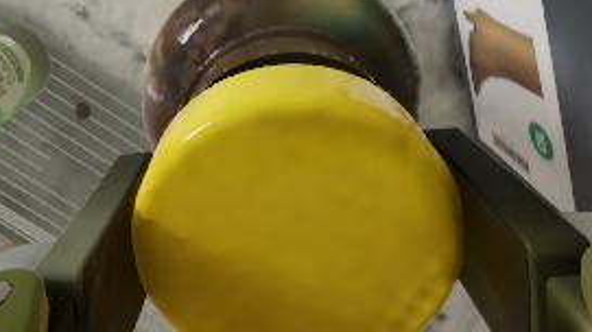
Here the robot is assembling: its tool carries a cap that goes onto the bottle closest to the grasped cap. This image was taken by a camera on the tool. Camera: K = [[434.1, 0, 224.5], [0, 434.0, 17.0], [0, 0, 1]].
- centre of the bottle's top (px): (288,164)
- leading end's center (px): (288,196)
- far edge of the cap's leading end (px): (306,308)
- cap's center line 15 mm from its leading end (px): (296,256)
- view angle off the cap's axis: 38°
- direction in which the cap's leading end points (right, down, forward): [0.05, -0.26, 0.96]
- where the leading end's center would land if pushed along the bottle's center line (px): (285,178)
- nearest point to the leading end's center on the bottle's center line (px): (291,181)
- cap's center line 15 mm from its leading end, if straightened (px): (296,251)
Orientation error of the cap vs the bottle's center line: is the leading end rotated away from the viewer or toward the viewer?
toward
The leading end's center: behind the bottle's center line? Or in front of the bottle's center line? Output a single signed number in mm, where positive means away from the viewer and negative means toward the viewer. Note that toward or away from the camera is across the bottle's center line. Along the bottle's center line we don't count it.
3
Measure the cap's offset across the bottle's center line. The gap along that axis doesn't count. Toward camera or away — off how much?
3 mm away from the camera.
